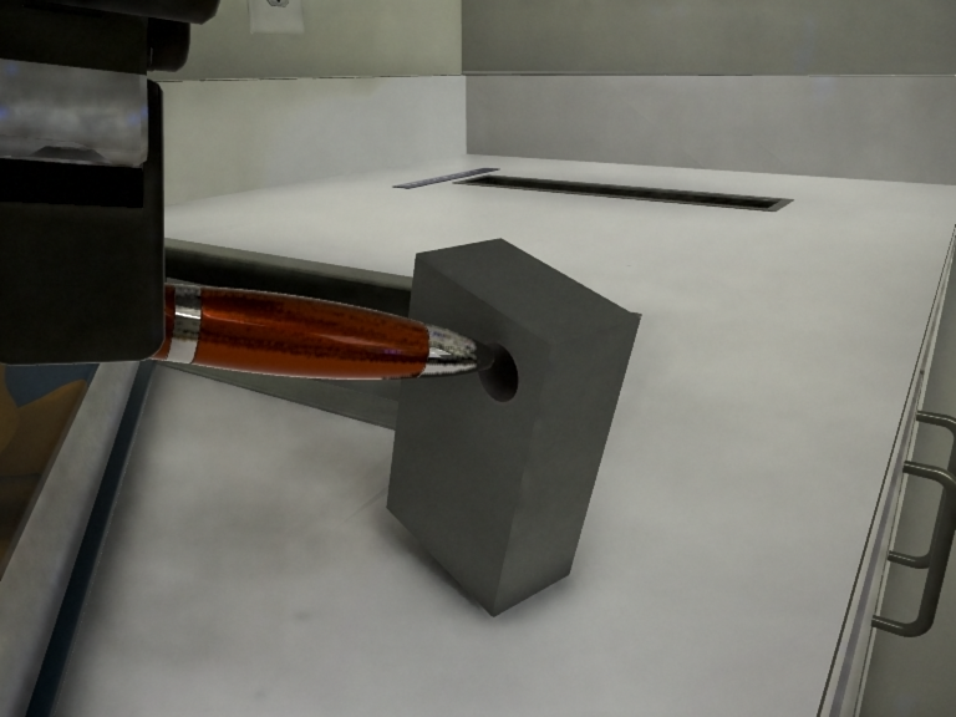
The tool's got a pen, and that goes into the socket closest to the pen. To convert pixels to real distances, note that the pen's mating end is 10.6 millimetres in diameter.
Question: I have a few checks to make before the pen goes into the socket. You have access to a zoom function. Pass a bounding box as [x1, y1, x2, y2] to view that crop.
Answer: [280, 230, 610, 560]
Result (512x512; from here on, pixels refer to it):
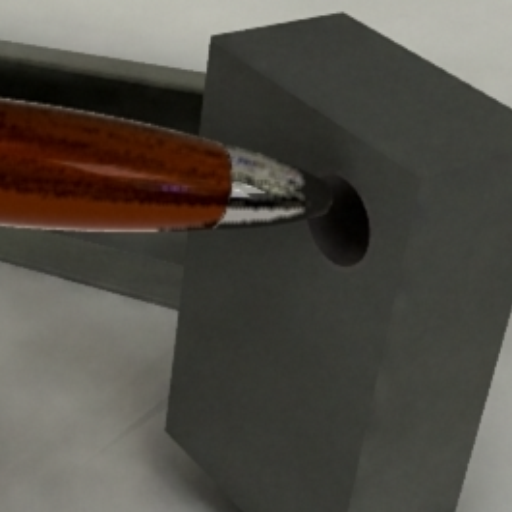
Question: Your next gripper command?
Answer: Tilt the pen's back end 20° down in the image and 6° towards the camera, pivoting on its leading end. Shift the pen 3 mm down in the image and 3 mm away from the camera. Then slide it straight in.
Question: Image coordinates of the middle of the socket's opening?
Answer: (337, 220)
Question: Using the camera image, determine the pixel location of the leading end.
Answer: (326, 198)
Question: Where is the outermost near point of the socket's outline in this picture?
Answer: (367, 212)
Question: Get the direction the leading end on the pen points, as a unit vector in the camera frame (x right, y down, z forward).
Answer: [0.87, 0.09, 0.49]
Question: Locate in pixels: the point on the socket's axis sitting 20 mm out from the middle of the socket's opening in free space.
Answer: (206, 262)
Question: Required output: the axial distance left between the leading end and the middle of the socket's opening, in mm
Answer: 3 mm
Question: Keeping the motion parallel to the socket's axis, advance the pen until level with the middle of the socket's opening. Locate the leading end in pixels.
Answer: (346, 192)
